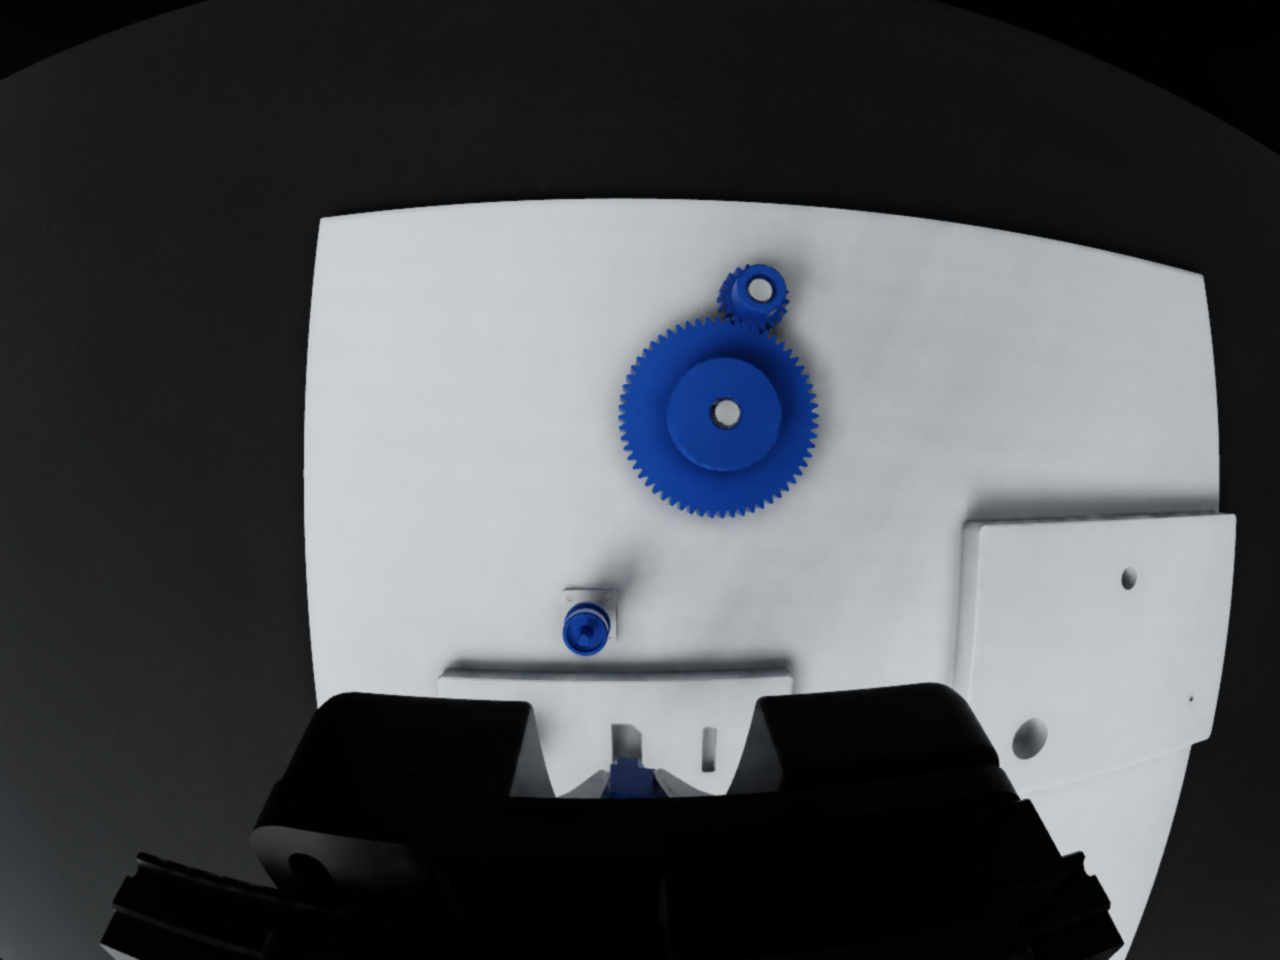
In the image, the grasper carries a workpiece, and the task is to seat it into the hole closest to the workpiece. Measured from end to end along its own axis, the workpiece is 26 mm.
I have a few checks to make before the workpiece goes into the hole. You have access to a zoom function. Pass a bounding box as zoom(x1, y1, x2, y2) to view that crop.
zoom(540, 680, 700, 840)
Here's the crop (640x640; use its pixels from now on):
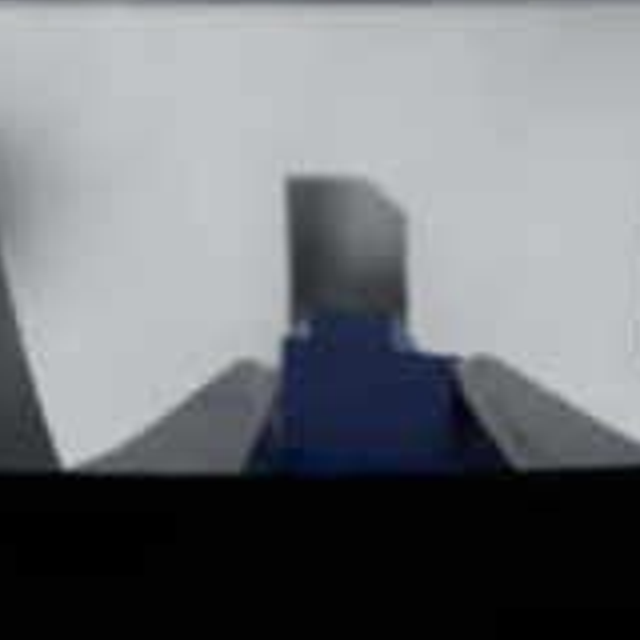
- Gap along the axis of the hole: 29.7 mm
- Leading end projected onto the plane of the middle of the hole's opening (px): (346, 252)
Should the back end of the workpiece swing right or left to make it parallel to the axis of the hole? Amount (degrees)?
0°
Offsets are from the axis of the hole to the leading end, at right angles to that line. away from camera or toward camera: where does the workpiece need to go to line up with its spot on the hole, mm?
away from camera, 2.4 mm
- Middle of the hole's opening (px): (348, 279)
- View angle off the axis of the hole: 24°
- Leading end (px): (348, 412)
